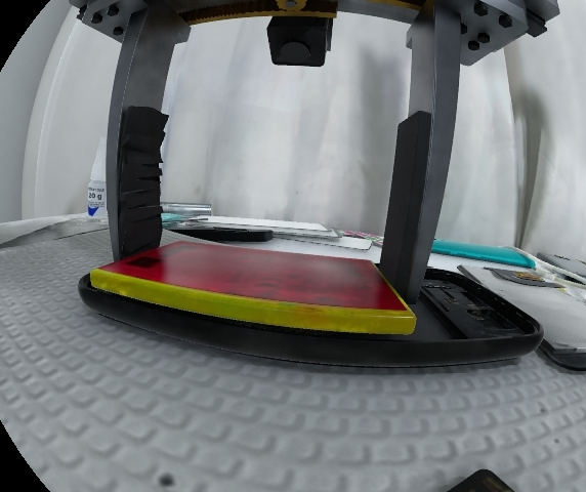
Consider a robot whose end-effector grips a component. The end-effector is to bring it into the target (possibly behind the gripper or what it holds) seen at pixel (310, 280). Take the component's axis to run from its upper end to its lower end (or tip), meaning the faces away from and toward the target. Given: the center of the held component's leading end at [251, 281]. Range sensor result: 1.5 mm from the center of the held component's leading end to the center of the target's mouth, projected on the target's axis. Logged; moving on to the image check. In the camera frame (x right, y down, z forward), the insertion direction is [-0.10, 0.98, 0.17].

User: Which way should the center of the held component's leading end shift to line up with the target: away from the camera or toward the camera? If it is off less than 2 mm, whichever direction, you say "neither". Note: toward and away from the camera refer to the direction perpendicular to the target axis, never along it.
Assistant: away
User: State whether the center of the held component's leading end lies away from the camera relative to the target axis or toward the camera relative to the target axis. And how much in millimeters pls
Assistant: 8.3 mm toward
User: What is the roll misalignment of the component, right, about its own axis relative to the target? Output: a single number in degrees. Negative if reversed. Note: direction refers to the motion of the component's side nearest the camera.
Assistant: 1
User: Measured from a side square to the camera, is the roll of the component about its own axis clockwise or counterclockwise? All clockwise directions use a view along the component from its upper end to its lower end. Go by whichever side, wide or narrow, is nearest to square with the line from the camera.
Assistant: clockwise
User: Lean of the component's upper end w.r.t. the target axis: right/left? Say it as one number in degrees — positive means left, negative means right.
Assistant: 0
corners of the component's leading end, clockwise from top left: [90, 287], [180, 250], [370, 271], [413, 336]
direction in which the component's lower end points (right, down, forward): [-0.10, 0.98, 0.17]
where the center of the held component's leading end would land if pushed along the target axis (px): [251, 286]
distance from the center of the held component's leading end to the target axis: 19.5 mm
